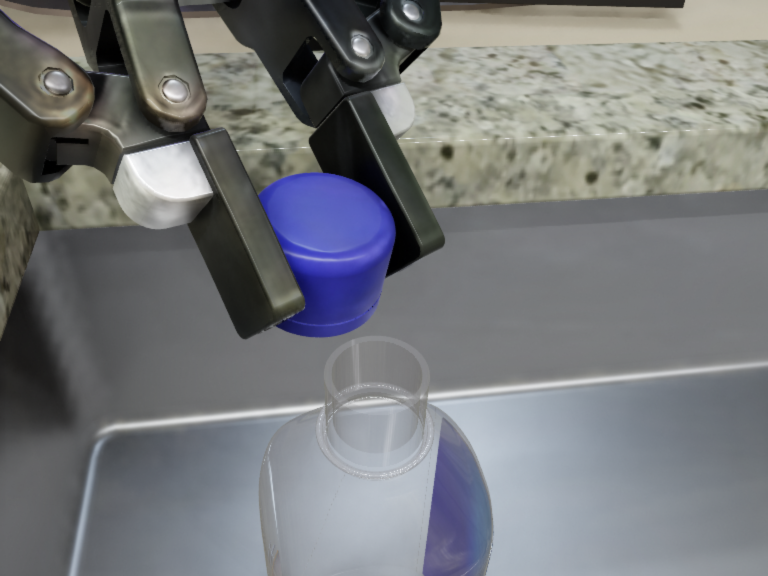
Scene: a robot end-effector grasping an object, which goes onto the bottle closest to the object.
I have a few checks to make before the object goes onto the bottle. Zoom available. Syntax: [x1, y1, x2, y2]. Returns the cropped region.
[140, 140, 470, 470]
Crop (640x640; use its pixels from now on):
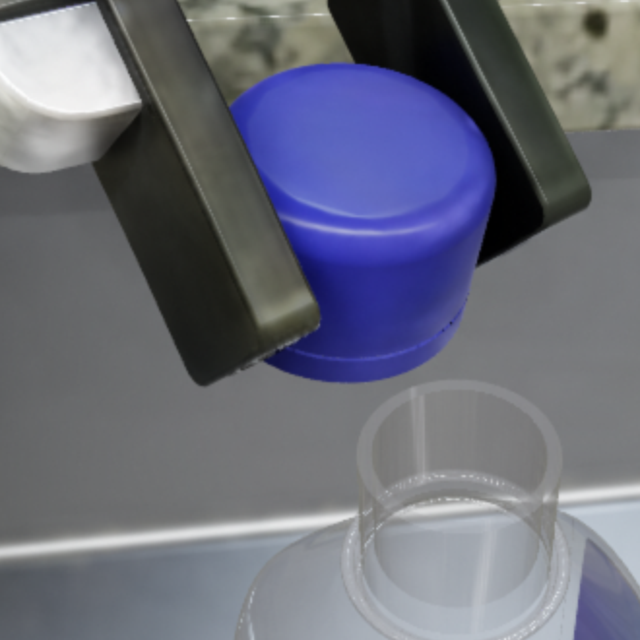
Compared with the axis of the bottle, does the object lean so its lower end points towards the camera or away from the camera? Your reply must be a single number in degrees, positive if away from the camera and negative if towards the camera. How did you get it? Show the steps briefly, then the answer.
If it were straight, the object would be seen about 49° from end-on
It's seen about 44° from end-on
Its top leans 49 - 44 = 5° towards the camera, so its lower end points away from the camera
Answer: +5
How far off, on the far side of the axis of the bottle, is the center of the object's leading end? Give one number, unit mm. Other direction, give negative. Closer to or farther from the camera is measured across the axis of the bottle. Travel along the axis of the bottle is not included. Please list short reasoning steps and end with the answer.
Lower end at [337, 284], bottle at [459, 452]
Gap along the axis ≈ 21.2 mm
Pushed straight on, it lands at [342, 411]
Its miss has a component of 41.0 px away from the camera
Scale that way ≈ 5.94 px/mm
Offset = 41.0 / 5.94 = 6.9 mm
Answer: +6.9
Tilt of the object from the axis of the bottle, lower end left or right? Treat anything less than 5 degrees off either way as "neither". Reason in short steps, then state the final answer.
Lower end at [337, 284]
20 mm back along its center line: [356, 154]
If it were straight, that would be at [332, 142]
The difference has a component of 24.4 px right
At about 9.5 px/mm, that's 24.4 / 9.5 = 2.6 mm
Its top leans asin(2.6 / 20) = 7° that way, so its lower end points left
Answer: left
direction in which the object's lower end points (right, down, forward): [-0.17, 0.68, 0.71]
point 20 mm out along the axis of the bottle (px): [465, 333]
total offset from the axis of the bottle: 16.2 mm
